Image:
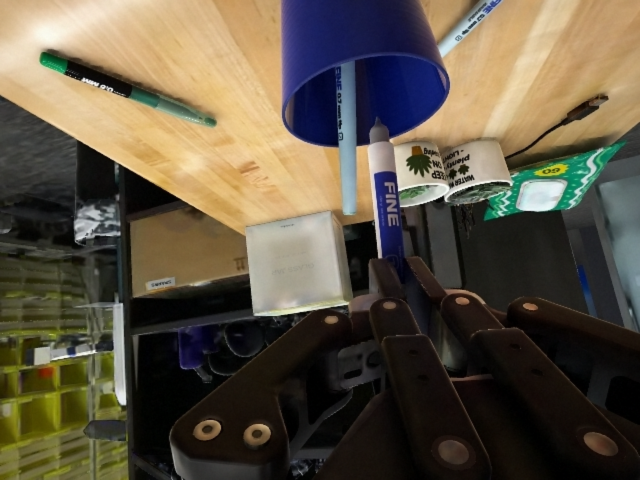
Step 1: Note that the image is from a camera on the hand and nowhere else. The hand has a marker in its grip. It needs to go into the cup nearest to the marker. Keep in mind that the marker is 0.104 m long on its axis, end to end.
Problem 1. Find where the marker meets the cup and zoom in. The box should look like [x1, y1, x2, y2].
[210, 0, 570, 360]
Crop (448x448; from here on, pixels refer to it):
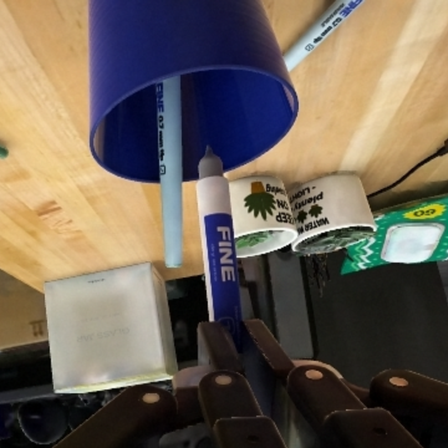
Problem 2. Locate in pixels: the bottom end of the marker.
(208, 145)
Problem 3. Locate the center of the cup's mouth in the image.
(192, 136)
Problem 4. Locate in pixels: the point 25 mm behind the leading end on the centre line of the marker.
(214, 209)
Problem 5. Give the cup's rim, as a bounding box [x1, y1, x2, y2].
[93, 69, 294, 181]
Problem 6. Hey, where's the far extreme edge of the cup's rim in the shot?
(201, 178)
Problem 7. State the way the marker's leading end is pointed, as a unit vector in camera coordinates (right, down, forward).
[-0.06, -0.98, 0.21]
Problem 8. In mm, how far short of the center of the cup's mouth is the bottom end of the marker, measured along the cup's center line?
11.6 mm
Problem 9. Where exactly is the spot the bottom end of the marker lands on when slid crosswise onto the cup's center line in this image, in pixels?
(197, 162)
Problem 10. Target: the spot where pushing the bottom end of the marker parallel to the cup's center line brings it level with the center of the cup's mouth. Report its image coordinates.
(203, 117)
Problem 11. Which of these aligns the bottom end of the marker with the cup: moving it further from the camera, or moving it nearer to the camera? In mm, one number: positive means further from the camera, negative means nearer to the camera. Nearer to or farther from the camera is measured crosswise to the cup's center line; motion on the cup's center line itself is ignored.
11.8
